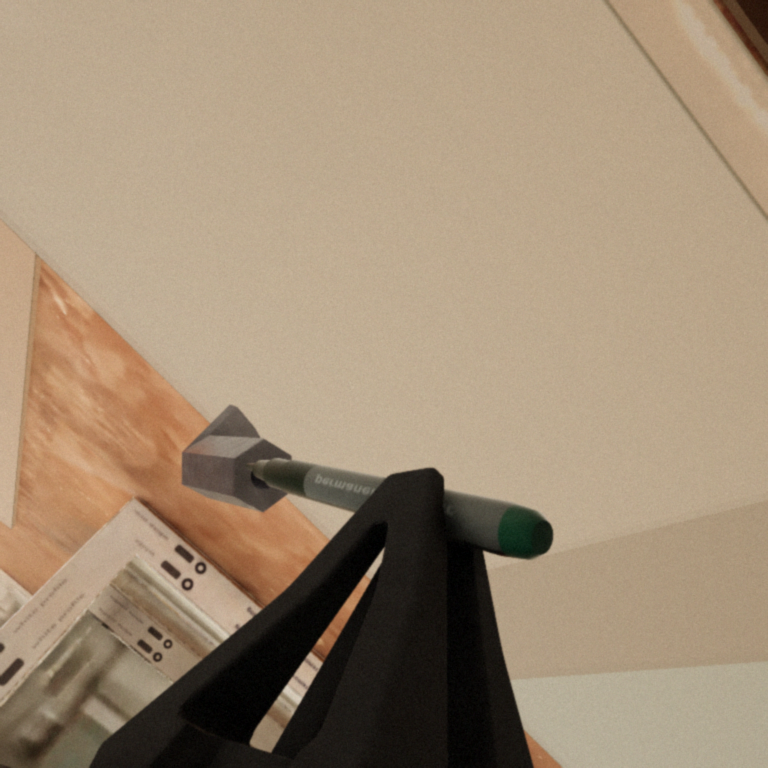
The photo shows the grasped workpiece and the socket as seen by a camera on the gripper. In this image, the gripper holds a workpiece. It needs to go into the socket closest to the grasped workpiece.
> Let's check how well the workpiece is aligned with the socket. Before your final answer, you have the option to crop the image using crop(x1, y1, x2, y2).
crop(170, 390, 310, 530)
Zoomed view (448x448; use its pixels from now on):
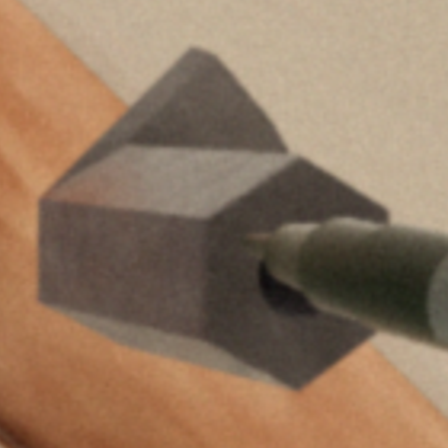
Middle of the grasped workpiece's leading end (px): (243, 241)
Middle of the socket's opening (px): (301, 273)
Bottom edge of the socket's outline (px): (293, 319)
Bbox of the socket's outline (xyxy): [258, 227, 342, 319]
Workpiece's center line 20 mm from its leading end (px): (326, 261)
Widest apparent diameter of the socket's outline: 94 px
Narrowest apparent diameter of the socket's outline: 82 px
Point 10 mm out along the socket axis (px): (343, 279)
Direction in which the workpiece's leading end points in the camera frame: [-0.59, 0.01, 0.81]
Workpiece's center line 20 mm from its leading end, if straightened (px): (331, 253)
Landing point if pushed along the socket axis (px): (226, 239)
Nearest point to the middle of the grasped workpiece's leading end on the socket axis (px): (319, 276)

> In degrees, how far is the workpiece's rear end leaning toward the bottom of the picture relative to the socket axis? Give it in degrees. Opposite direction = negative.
2

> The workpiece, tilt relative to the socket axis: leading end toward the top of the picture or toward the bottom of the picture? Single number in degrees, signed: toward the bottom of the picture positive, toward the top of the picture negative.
-2

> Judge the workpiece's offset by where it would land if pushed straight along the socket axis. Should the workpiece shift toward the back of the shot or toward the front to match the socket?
Toward the back

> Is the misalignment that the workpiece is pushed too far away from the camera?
No

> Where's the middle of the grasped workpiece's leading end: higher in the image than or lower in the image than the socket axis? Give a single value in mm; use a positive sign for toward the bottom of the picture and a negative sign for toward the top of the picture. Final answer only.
-2
